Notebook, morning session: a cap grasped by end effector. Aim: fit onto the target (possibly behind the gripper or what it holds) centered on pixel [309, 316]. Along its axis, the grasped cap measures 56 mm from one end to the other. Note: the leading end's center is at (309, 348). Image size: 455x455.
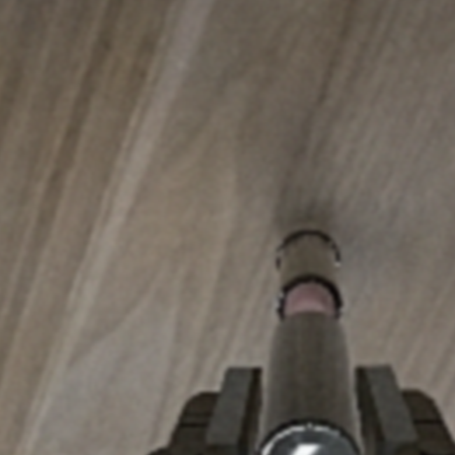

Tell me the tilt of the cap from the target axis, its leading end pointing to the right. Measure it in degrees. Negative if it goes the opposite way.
1
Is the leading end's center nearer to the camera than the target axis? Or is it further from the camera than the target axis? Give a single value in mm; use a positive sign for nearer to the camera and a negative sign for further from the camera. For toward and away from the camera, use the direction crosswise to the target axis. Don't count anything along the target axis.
-7.1
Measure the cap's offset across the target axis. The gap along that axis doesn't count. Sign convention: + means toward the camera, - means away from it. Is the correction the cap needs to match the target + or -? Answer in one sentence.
The correction is +.
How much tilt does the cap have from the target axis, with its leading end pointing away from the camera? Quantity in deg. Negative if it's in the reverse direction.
1
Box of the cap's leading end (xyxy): [269, 309, 350, 385]
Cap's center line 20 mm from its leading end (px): (309, 382)
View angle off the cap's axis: 21°
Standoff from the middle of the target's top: 2.2 mm
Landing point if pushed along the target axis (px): (309, 344)
